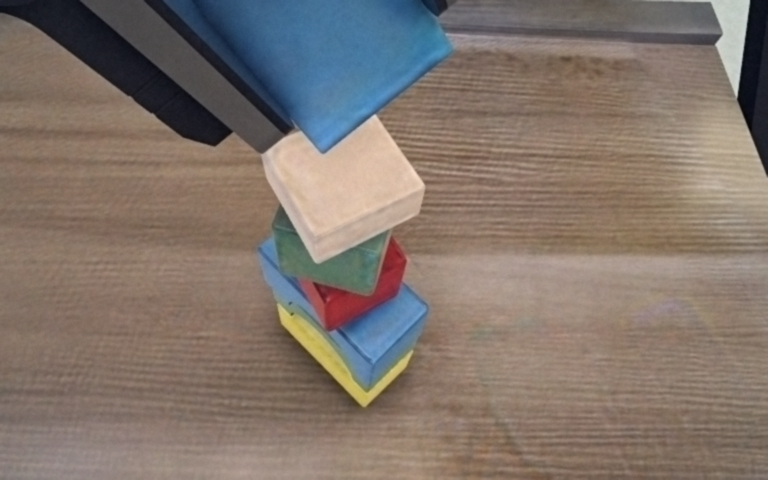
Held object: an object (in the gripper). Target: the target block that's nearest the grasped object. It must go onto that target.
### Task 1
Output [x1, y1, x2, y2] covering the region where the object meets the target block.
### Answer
[170, 0, 570, 400]
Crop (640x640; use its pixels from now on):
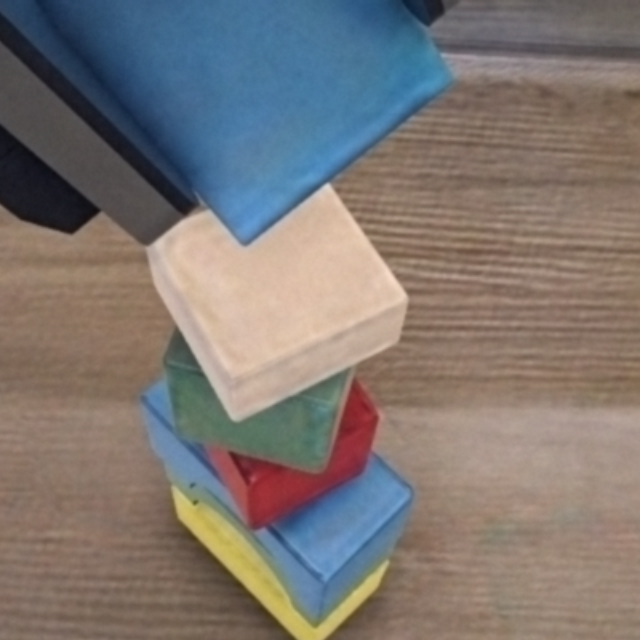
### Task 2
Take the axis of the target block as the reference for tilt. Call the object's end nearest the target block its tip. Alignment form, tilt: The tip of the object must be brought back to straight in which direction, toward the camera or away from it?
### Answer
The tip must be brought back 18° toward the camera.
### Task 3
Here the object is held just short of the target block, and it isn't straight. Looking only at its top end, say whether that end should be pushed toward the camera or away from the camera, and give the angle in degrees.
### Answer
Away from the camera, 18°
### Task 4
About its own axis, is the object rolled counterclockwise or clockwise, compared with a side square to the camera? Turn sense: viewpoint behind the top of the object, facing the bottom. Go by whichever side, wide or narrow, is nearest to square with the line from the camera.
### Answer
Counterclockwise
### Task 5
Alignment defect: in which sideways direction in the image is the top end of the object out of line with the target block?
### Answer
Left
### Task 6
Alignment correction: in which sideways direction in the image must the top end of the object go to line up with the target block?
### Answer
Right
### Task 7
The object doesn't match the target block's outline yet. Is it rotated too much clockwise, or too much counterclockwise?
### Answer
It's rotated too much counterclockwise.
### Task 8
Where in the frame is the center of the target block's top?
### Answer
(276, 264)
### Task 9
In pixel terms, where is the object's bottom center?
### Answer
(280, 79)
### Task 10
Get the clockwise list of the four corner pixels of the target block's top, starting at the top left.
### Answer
(140, 232), (317, 161), (414, 295), (230, 383)
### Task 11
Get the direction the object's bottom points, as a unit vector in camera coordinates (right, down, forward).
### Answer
[0.26, 0.16, 0.95]
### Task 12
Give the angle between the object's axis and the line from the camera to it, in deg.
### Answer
34 degrees
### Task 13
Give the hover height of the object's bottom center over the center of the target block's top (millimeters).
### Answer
36.2 mm
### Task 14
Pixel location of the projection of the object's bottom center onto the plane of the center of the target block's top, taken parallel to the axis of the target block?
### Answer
(276, 262)
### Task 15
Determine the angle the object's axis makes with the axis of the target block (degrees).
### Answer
26 degrees
